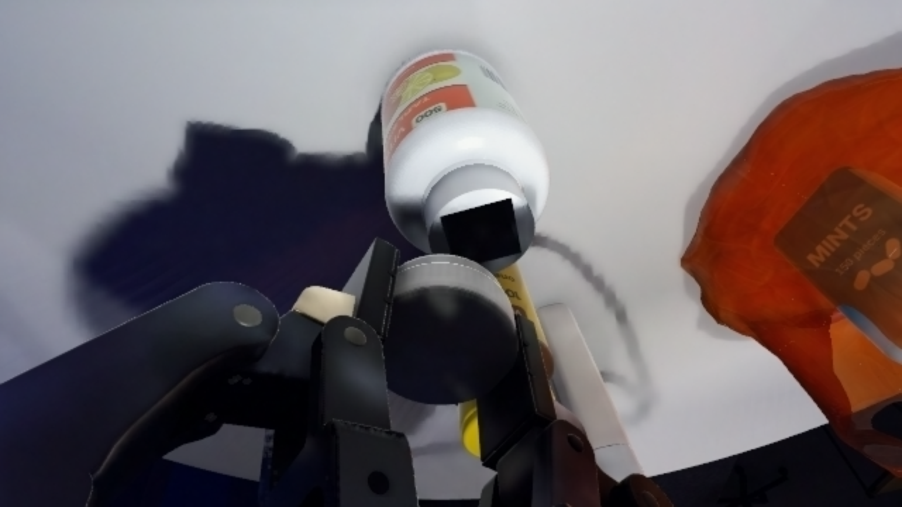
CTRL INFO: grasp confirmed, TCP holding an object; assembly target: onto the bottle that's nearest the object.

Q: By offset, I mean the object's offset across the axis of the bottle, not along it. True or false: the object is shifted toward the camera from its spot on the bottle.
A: False
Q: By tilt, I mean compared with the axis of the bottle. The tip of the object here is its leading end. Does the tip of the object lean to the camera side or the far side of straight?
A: It leans to the far side, by 10°.
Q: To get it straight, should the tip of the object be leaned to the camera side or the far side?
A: Lean it 10° to the camera side.
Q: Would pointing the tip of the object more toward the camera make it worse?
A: No
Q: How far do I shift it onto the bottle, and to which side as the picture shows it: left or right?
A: 16 mm to the right
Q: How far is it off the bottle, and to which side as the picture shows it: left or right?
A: 16 mm to the left
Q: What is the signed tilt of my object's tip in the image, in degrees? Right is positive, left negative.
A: 6°
